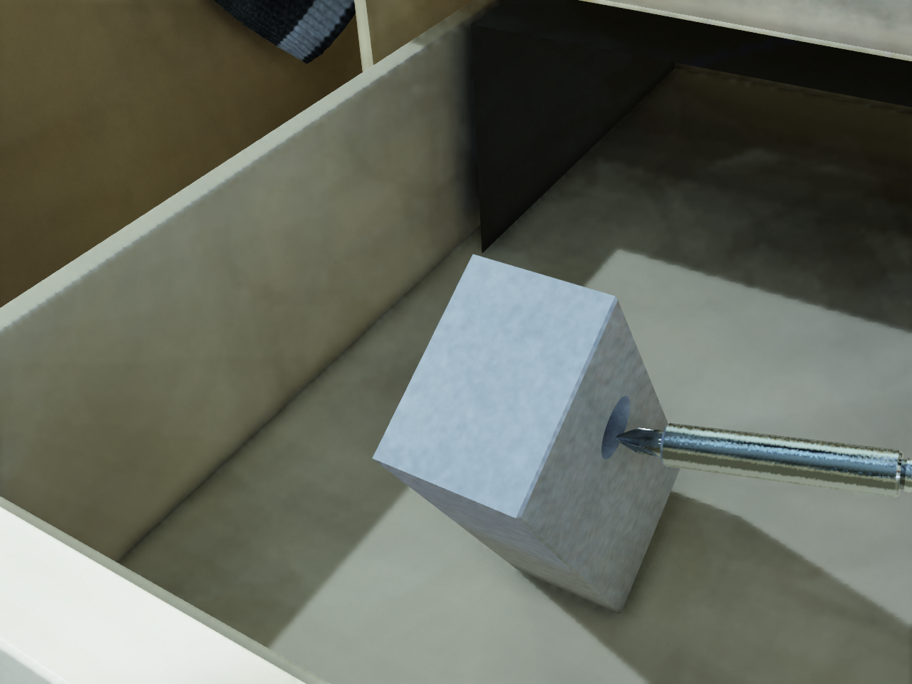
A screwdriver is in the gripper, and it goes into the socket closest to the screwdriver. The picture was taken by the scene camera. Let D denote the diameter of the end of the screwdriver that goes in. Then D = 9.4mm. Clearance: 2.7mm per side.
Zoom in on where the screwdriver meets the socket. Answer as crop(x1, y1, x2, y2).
crop(600, 350, 780, 530)
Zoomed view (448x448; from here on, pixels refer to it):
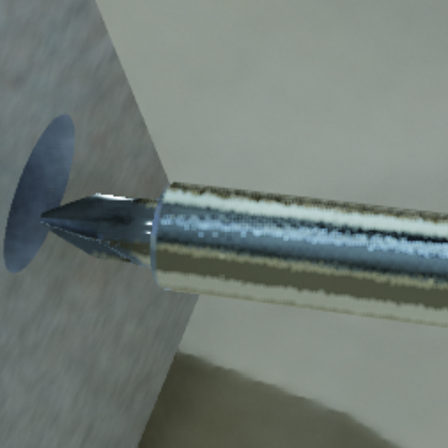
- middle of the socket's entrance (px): (40, 193)
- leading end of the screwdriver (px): (41, 219)
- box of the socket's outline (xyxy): [4, 114, 74, 273]
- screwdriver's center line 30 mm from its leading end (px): (386, 262)
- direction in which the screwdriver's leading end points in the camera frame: [-0.89, -0.08, 0.45]
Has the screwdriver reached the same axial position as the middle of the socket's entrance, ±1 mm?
yes
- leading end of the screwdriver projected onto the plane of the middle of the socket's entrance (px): (38, 218)
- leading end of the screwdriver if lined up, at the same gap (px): (43, 195)
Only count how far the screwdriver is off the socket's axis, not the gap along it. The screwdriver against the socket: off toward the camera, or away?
away
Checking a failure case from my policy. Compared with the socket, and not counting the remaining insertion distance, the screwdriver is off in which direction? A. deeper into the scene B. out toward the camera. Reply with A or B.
A
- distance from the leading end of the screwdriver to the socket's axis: 2.9 mm
